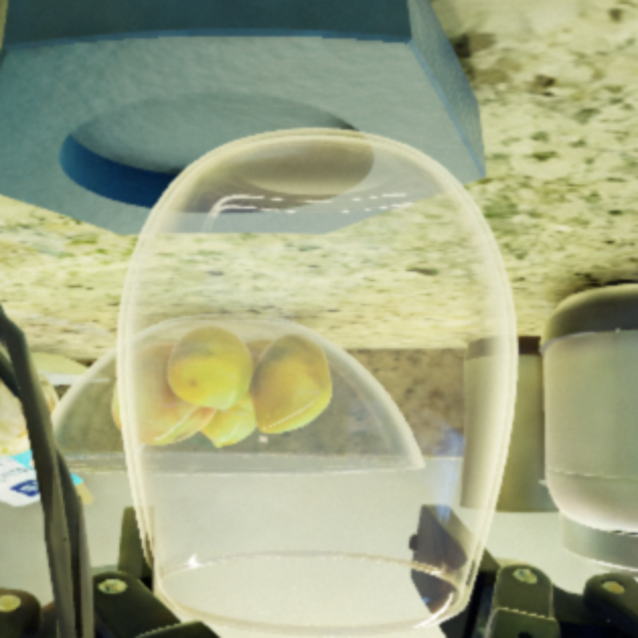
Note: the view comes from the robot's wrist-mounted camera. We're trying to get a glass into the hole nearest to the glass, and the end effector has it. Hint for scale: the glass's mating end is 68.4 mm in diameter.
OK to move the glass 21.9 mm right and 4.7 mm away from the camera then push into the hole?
Not yet. That move goes the wrong way. Move the glass 21.9 mm left and 4.7 mm away from the camera. Then push it straight in.
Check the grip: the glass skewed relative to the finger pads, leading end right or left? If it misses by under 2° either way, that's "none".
none
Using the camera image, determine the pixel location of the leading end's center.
(315, 168)
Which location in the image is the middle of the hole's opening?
(216, 165)
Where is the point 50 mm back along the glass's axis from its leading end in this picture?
(317, 396)
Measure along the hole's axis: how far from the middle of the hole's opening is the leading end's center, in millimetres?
2.8 mm
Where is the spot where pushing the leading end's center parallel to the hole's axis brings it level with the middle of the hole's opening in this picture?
(315, 156)
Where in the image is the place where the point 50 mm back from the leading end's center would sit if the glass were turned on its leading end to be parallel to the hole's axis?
(319, 395)
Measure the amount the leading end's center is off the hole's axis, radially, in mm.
22.4 mm
